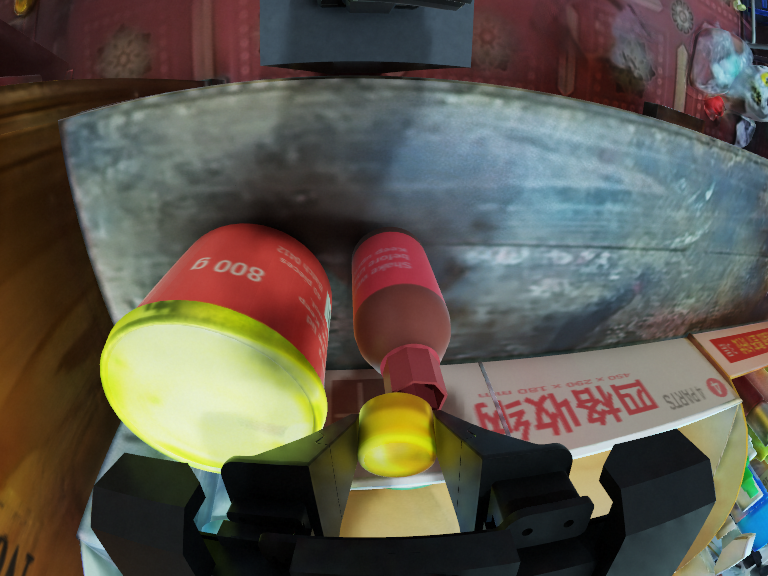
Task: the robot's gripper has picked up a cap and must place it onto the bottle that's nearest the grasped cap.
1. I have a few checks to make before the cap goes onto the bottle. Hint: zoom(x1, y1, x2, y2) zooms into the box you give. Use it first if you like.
zoom(310, 340, 490, 520)
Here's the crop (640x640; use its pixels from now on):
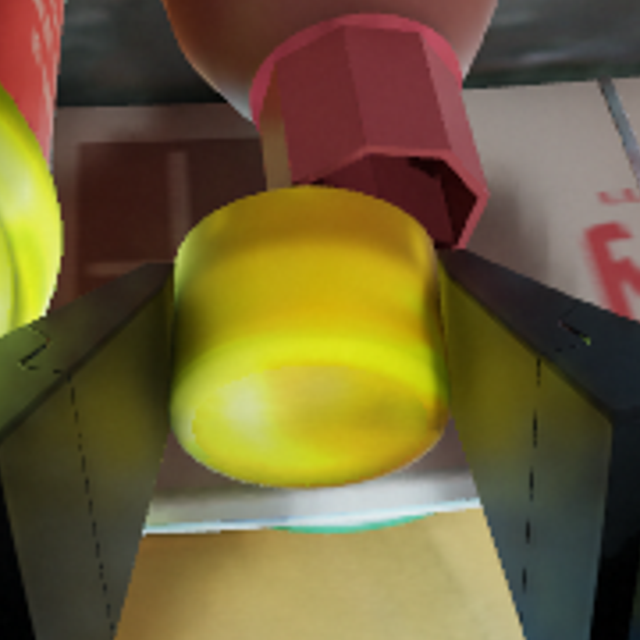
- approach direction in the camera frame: [-0.09, -0.53, 0.85]
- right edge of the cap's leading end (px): [431, 247]
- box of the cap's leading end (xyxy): [181, 178, 431, 332]
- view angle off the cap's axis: 51°
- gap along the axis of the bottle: 2.2 mm
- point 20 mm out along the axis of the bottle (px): [406, 339]
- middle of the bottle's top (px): [381, 218]

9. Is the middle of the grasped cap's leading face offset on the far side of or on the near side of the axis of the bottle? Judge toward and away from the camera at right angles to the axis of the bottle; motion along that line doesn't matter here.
far side
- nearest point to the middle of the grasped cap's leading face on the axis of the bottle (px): [384, 230]
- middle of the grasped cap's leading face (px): [306, 261]

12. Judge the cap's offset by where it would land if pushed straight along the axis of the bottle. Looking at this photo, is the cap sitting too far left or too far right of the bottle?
It's sitting too far left.

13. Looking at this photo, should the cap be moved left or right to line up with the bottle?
It should be moved right.

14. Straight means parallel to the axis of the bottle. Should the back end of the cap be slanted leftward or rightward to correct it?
It should be slanted rightward.

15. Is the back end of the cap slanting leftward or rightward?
It slants leftward.
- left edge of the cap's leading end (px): [182, 271]
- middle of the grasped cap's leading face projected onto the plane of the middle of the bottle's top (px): [304, 248]
